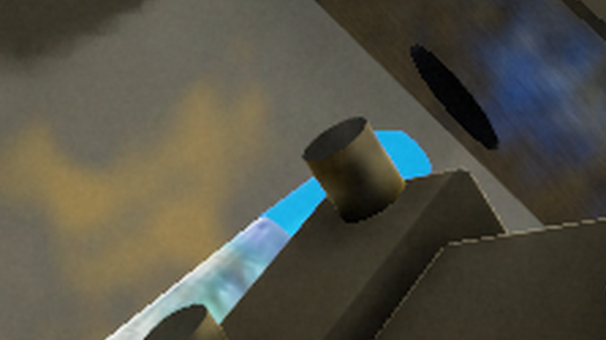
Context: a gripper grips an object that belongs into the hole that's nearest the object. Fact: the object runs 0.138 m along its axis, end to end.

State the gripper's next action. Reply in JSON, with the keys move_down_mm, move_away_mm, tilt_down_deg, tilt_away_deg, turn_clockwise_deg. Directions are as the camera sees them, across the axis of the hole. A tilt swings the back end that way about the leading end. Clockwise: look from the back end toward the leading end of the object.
{"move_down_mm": -1.6, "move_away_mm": 2.7, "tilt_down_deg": 0, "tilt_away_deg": 8, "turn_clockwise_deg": 0}
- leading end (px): x=412, y=151
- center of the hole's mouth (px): x=453, y=97
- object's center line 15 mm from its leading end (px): x=288, y=251
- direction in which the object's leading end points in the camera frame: [0.78, -0.61, 0.14]
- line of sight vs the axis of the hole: 78°
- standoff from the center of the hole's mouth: 6.7 mm
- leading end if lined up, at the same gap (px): x=398, y=141
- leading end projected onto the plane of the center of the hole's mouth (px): x=469, y=106
